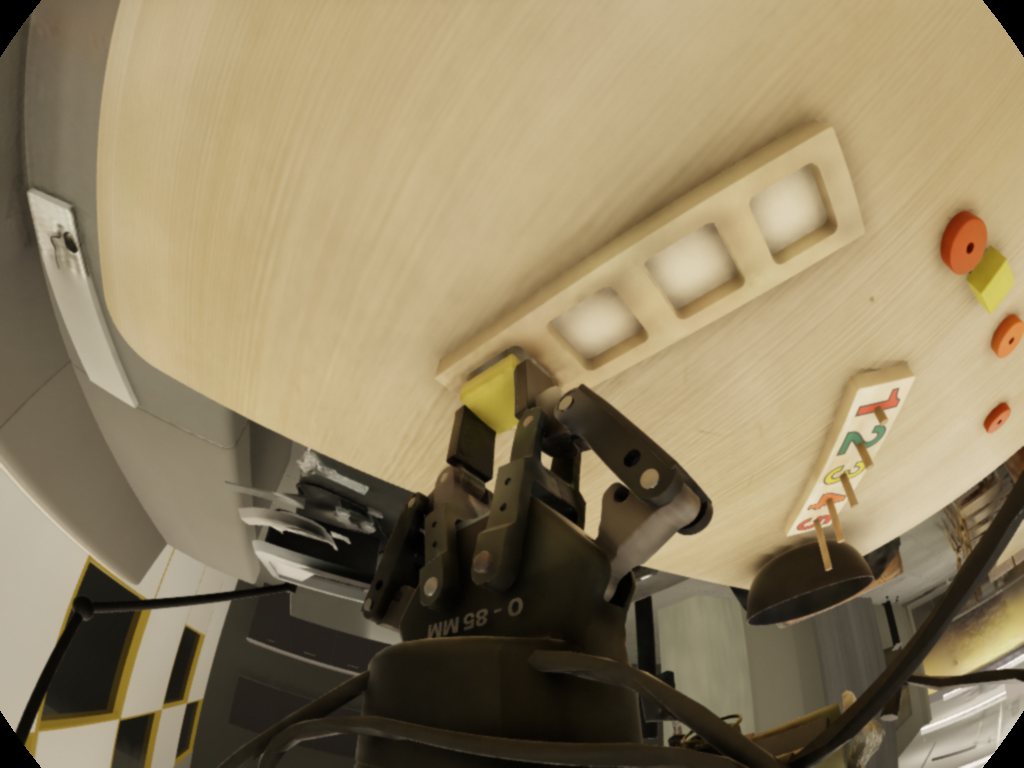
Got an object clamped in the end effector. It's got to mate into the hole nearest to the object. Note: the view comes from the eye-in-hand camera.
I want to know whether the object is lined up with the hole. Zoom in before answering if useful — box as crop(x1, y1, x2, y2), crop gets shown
crop(450, 280, 630, 460)
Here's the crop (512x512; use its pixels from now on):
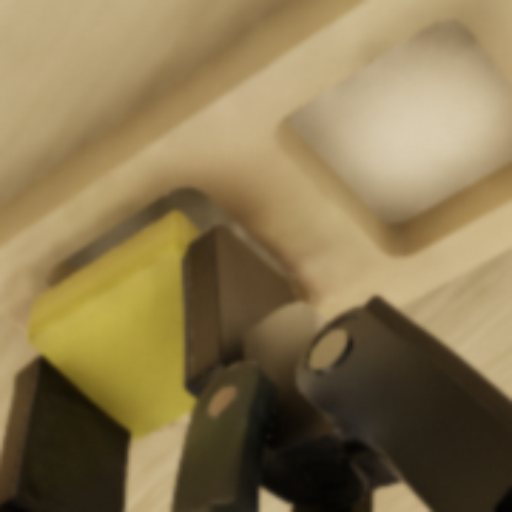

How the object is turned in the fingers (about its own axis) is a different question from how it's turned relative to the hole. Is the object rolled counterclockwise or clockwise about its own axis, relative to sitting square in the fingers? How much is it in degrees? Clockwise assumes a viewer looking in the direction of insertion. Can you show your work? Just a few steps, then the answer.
Across its leading end, its midline runs from [86, 352] to [232, 264]
Square in the fingers, that would run from [91, 357] to [226, 258]
So it's rolled about 6° clockwise
Answer: Clockwise, 6°

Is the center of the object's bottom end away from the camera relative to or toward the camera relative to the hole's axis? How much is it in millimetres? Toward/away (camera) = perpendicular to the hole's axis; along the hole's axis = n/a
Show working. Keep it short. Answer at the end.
Leading end at [156, 310], hole at [180, 291]
Gap along the axis ≈ 5.8 mm
Pushed straight in, it lands at [159, 286]
Its miss has a component of 3.5 px toward the camera
Scale that way ≈ 4.1 px/mm
Offset = 3.5 / 4.1 = 0.9 mm
Answer: Toward, 0.9 mm

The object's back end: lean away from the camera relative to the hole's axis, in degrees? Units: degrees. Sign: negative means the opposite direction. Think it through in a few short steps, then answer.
Leading end at [156, 310]
10 mm back along its center line: [155, 347]
If it were straight, that would be at [152, 353]
The difference has a component of 5.4 px toward the camera
At about 4.12 px/mm, that's 5.4 / 4.12 = 1.3 mm
Its back end leans asin(1.3 / 10) = 7° that way, so its leading end points away from the camera
Answer: -7

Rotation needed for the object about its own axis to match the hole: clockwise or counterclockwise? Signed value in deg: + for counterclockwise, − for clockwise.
4

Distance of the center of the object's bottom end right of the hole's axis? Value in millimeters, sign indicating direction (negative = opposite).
-3.8

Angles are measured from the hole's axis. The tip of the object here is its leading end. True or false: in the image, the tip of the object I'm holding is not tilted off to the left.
False

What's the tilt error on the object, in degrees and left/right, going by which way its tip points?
2° left
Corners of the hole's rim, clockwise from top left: [36, 278], [189, 179], [324, 305], [173, 386]
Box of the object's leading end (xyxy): [30, 204, 282, 402]
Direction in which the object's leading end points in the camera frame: [0.02, -0.60, 0.80]
